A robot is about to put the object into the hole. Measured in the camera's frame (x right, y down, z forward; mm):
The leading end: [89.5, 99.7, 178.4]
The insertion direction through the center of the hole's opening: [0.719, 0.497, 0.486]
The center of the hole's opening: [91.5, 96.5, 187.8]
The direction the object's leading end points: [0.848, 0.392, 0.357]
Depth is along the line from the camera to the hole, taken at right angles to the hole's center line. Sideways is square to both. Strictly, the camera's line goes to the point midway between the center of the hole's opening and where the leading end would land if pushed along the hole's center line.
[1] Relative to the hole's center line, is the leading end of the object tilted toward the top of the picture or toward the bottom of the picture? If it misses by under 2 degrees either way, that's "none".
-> Up
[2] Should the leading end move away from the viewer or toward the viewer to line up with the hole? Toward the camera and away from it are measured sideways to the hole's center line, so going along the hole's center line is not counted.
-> Away
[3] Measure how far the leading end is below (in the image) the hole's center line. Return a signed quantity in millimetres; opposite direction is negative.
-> 6.0
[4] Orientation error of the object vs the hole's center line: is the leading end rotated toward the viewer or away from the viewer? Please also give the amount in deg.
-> 10 degrees toward
